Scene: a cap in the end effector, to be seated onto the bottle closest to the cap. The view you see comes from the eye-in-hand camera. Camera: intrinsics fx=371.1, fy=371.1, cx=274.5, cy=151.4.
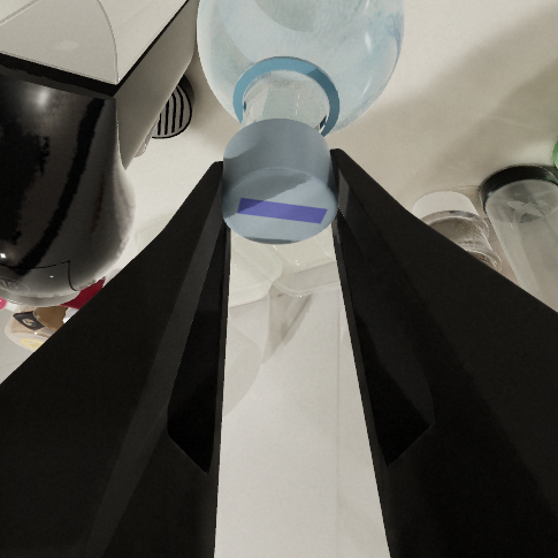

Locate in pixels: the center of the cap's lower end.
(277, 161)

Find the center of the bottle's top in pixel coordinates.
(278, 147)

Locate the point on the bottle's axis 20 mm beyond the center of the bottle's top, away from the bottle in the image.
(267, 205)

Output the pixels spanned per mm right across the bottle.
3.7

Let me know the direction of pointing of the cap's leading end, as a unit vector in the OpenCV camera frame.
[-0.04, -0.66, 0.75]

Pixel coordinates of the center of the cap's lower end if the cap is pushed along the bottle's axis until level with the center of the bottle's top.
(278, 153)

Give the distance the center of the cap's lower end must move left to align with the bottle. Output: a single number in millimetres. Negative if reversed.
0.4

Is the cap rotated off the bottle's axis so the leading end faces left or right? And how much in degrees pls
Left, 9 degrees

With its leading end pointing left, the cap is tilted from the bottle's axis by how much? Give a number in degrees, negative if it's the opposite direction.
9

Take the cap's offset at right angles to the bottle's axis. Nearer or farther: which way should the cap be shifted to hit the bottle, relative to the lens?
Nearer

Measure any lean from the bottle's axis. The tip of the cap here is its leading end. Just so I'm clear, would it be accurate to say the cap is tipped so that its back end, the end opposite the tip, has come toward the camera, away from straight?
Yes

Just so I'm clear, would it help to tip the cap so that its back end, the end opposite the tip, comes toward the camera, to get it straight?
No
